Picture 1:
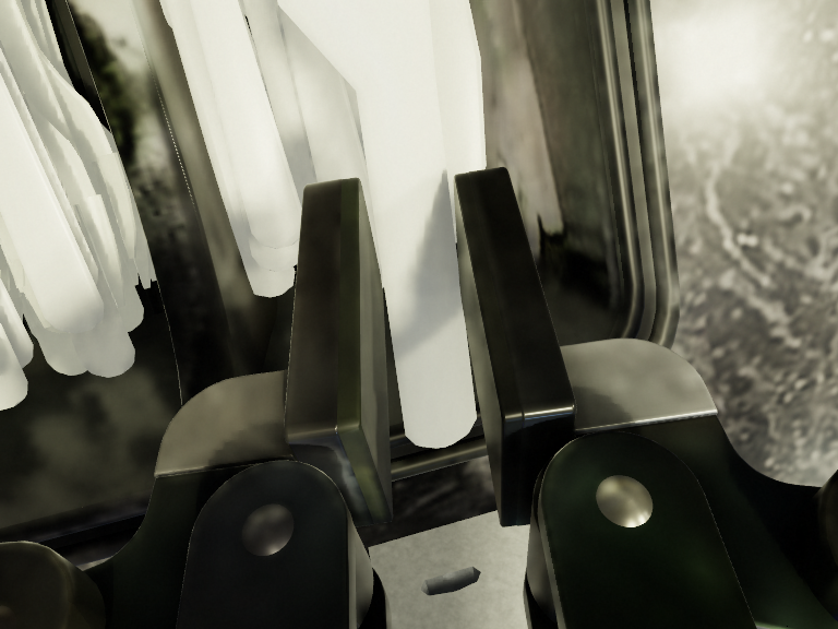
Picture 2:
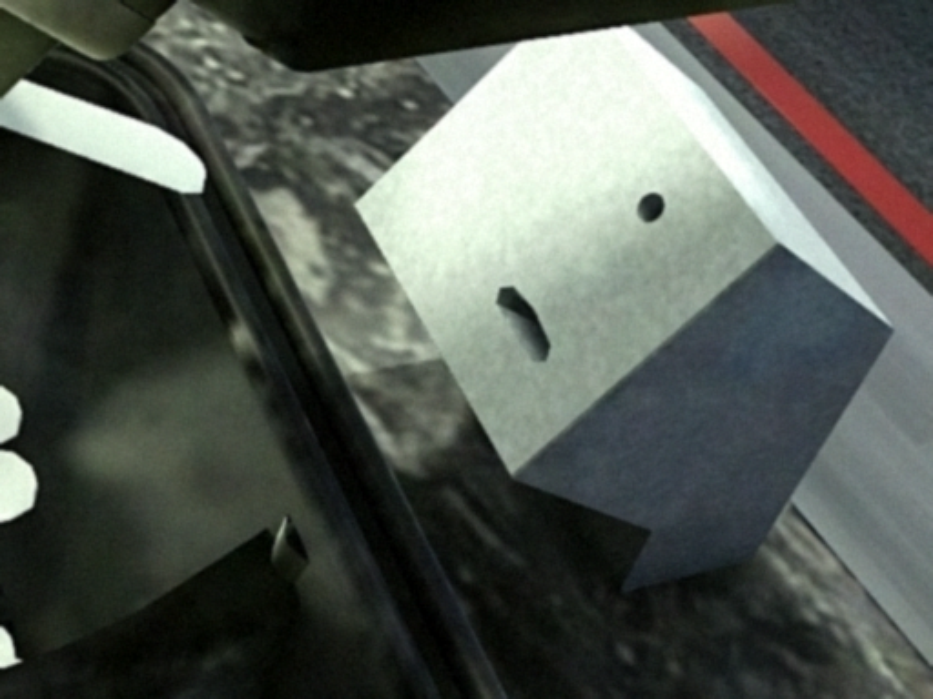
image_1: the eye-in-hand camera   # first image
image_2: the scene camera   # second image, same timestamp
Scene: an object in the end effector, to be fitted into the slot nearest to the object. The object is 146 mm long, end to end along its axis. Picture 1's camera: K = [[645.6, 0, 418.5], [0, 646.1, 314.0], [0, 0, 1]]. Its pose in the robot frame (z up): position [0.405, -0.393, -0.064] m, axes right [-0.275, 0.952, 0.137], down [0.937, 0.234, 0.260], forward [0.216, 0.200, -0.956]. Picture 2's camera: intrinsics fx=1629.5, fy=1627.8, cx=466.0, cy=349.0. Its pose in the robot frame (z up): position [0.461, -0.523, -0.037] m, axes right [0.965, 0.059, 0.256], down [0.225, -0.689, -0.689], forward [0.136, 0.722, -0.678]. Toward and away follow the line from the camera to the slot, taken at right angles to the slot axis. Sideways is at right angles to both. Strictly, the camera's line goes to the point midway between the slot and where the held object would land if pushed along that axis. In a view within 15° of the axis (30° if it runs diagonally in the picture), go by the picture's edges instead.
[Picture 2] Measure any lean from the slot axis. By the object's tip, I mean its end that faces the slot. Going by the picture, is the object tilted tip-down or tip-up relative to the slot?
tip-up
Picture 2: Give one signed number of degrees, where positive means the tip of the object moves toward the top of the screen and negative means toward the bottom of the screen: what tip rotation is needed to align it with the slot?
-6
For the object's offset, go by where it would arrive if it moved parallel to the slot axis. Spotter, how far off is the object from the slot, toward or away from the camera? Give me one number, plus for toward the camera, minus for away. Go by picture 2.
-6.7 mm
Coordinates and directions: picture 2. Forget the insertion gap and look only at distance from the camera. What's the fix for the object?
Move it toward the camera.
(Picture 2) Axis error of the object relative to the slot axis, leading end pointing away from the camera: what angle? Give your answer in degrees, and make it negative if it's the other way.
-4
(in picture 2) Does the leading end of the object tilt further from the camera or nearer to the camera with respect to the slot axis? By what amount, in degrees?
4° nearer
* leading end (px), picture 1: (444, 443)
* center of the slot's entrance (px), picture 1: (451, 582)
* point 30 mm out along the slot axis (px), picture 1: (440, 542)
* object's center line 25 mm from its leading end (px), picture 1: (428, 350)
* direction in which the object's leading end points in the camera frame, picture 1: [0.13, 0.72, 0.68]
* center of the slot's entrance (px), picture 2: (524, 322)
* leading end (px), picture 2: (199, 168)
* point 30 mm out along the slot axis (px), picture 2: (409, 263)
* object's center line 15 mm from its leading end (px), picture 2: (102, 134)
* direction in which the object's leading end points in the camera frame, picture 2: [0.67, 0.19, 0.72]
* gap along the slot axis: 66.1 mm
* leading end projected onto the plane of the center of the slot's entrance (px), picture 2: (490, 315)
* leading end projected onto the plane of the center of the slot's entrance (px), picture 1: (466, 560)
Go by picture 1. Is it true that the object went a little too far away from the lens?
Yes
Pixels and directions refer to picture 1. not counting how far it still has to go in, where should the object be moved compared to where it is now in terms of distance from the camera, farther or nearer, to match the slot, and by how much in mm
nearer, 4.5 mm
